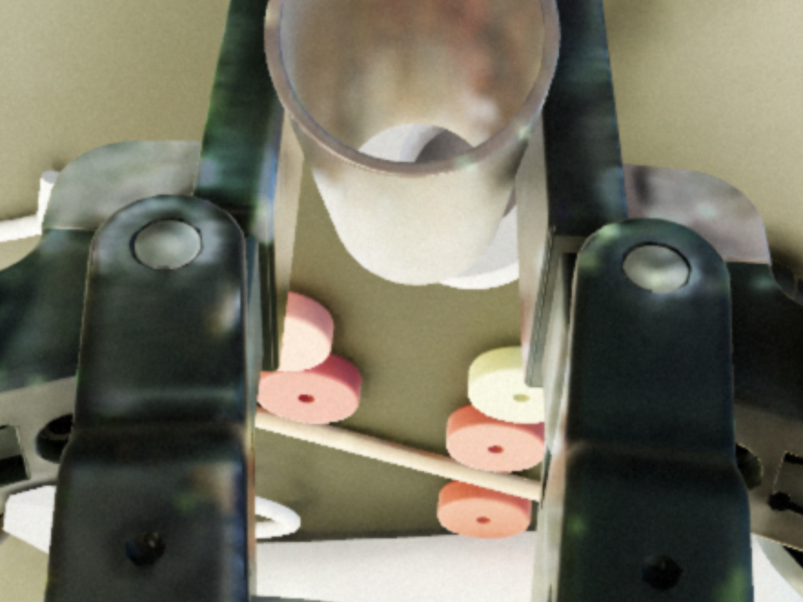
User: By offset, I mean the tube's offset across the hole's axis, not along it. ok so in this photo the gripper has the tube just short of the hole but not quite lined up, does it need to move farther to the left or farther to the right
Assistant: farther to the left
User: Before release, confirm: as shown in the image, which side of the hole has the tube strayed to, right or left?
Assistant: Right
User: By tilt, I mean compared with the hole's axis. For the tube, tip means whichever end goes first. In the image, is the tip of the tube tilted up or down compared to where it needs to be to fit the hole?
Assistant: down
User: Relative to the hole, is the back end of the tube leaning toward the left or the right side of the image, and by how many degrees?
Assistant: Toward the right side, 5 degrees
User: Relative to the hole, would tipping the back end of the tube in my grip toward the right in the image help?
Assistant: No
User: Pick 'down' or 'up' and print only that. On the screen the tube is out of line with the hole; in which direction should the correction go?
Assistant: up
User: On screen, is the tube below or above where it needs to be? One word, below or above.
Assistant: below
